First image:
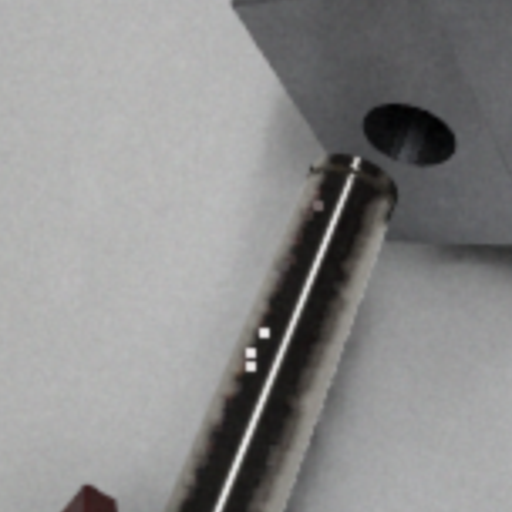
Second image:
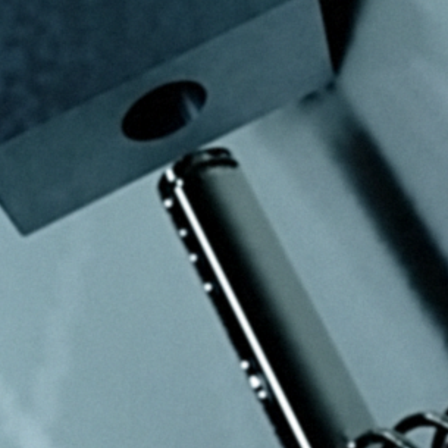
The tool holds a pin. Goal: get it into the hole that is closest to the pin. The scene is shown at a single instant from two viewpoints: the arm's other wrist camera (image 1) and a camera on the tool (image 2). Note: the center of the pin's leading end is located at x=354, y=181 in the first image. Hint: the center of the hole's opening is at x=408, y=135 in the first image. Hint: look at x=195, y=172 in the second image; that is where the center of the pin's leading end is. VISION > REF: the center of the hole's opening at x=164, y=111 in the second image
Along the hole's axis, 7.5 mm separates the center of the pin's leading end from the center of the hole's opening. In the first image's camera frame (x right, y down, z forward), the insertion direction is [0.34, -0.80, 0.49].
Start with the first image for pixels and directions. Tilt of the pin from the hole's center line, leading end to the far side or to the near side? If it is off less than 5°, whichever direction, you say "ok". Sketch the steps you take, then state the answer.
If it were straight, the pin would be seen about 57° from end-on
It's seen about 56° from end-on
Its tail end leans 57 - 56 = 1° to the near side, so its leading end points to the far side
So: ok
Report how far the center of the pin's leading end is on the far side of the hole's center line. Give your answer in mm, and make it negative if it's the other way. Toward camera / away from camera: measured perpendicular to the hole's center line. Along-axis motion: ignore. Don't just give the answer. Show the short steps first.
The first image: leading end at x=354, y=181, hole at x=408, y=135
The second image: leading end at x=195, y=172, hole at x=164, y=111
Let g be the gap along the axis, d the offset away from the first image's camera, and s the offset to the right in the first image
s ≈ -4.5 mm
In the first image it looks 7.8 mm out along the axis: 0.8 g + 0.59 d + 0.01 s = 7.8
In the second image it looks -0.2 mm across the axis (right is positive): 0.8 d + 0.6 s = -0.2
Solving: g = 7.5 mm, d = 3.1 mm
So: +3.1
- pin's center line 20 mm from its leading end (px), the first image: x=302, y=312
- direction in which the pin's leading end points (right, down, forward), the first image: [0.35, -0.79, 0.50]
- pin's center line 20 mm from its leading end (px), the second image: x=257, y=295
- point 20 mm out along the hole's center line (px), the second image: x=228, y=230
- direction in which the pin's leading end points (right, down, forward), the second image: [-0.44, -0.76, 0.48]
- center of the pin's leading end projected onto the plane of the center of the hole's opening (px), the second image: x=172, y=130
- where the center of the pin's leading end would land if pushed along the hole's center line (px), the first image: x=371, y=137
